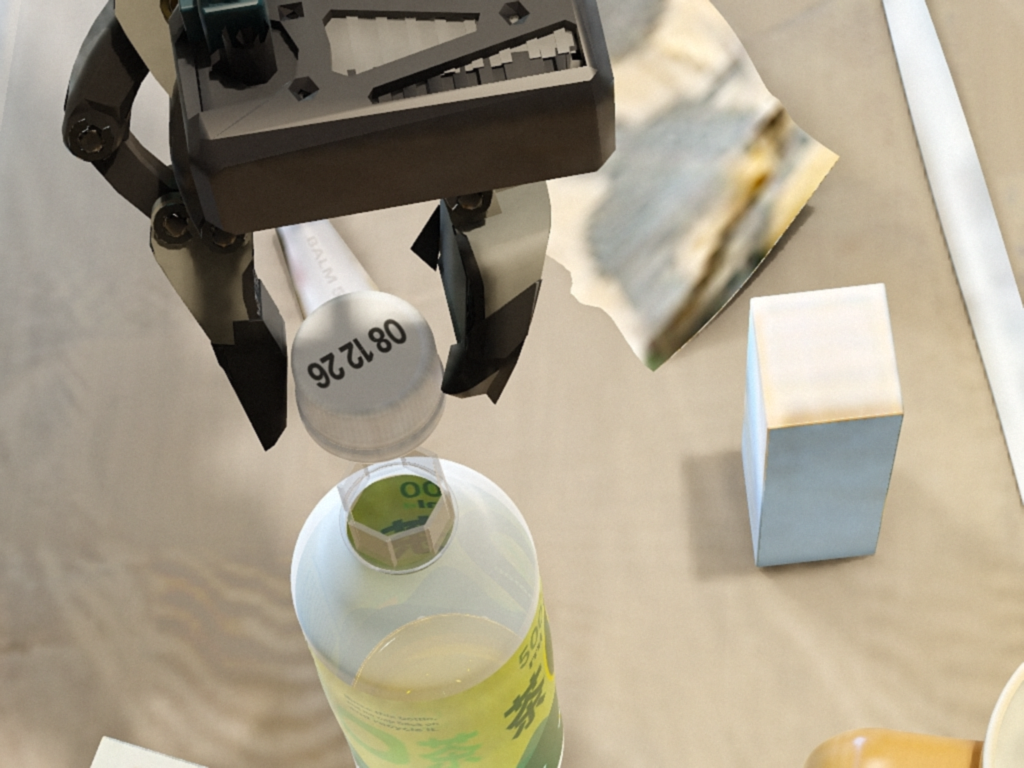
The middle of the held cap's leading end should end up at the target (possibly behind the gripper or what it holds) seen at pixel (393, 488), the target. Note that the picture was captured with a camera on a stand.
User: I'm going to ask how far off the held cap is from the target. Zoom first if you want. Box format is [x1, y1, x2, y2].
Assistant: [190, 270, 520, 600]
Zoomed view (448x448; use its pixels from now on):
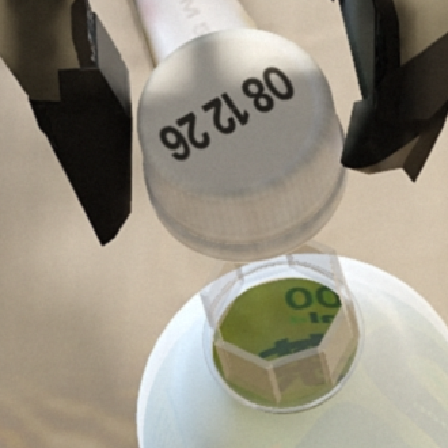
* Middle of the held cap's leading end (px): (248, 174)
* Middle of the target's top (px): (275, 296)
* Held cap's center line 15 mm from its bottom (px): (237, 128)
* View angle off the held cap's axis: 29 degrees
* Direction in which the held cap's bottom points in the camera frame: [0.06, 0.48, 0.88]
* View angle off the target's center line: 23 degrees
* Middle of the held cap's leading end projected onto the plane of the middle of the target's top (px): (285, 312)
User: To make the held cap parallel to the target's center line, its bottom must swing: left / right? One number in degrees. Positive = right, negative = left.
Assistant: 1
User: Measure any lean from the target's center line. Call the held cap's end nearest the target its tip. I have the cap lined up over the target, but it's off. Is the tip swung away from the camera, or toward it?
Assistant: Toward the camera.
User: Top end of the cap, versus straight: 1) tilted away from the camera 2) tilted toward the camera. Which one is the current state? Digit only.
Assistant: 1
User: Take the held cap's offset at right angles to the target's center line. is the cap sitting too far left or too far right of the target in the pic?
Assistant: too far right
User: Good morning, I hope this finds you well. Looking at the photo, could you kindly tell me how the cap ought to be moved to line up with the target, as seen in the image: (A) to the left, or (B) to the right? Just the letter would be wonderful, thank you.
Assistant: A
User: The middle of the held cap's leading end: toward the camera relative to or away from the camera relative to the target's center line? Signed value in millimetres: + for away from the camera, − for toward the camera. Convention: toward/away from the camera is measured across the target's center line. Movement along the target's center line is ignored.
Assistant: -3
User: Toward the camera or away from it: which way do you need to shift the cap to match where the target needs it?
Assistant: Away
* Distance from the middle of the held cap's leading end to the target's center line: 3 mm
